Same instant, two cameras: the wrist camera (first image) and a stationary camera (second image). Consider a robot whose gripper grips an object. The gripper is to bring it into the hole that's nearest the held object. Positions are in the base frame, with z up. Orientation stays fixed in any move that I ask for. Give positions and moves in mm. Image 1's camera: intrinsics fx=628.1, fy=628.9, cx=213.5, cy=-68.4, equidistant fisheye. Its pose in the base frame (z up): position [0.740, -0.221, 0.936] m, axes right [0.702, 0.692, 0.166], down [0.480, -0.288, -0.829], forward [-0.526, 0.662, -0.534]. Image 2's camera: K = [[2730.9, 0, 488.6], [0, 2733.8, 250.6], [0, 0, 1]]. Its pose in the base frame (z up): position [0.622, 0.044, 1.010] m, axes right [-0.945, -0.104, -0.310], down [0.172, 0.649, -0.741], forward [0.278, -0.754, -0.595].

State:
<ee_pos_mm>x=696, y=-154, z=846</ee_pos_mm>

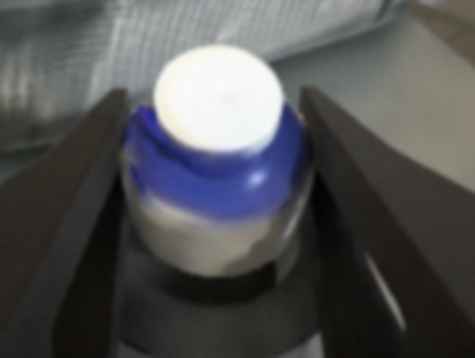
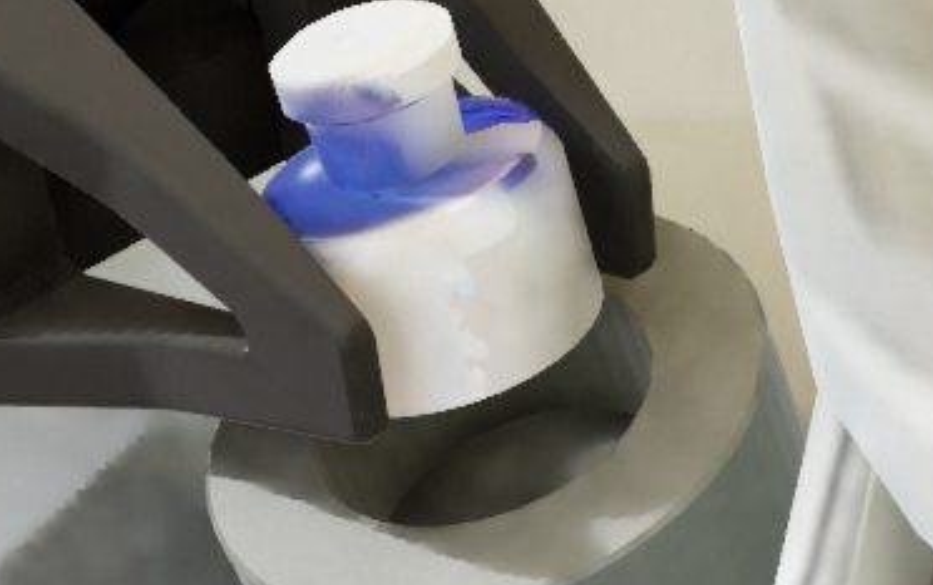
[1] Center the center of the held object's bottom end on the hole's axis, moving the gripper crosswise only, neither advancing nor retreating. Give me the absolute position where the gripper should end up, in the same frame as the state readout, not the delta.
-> x=696, y=-154, z=846
